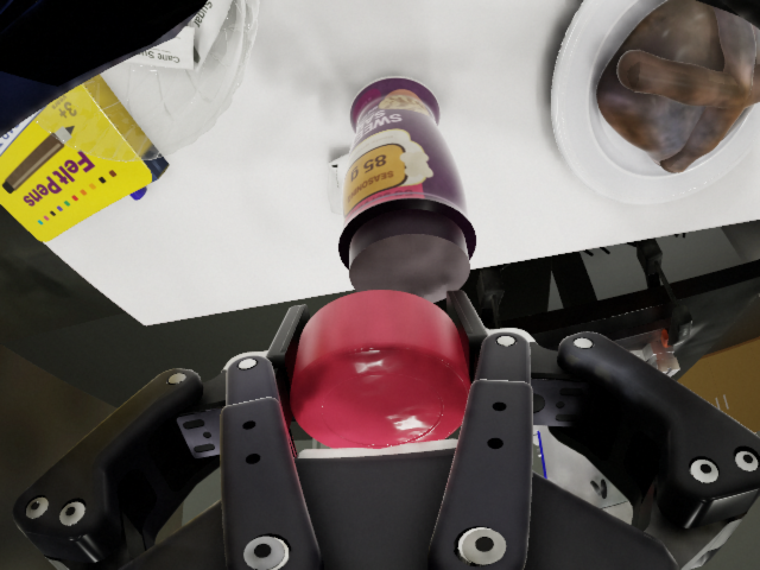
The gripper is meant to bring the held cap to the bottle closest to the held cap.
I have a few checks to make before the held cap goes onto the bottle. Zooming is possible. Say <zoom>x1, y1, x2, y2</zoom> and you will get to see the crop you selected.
<zoom>280, 150, 600, 470</zoom>
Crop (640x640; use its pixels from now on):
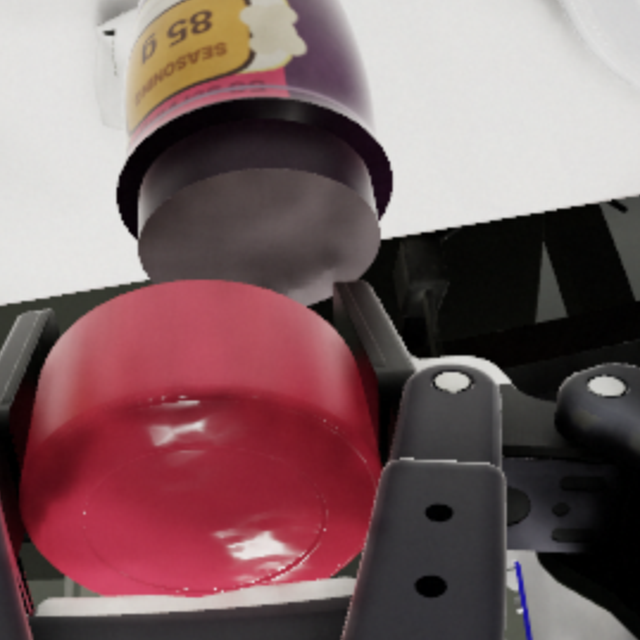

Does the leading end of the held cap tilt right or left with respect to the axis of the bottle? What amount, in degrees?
Left, 1 deg

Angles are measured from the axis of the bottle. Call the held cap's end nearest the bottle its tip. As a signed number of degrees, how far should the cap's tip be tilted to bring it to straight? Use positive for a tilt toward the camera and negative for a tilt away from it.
+21°

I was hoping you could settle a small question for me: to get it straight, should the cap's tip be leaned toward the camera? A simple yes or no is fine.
Yes

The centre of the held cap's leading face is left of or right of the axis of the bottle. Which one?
Left

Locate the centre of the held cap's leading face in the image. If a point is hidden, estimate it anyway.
(199, 411)

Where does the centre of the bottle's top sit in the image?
(260, 250)

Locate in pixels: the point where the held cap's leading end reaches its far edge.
(210, 511)

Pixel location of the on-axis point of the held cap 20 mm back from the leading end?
(203, 514)

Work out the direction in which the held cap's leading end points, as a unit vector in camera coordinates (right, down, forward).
[-0.02, -0.55, 0.83]

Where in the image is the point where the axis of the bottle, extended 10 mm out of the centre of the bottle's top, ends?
(264, 299)

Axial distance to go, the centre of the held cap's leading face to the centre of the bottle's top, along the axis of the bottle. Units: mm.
29.6 mm

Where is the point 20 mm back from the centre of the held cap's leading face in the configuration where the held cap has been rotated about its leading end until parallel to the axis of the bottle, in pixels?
(202, 538)
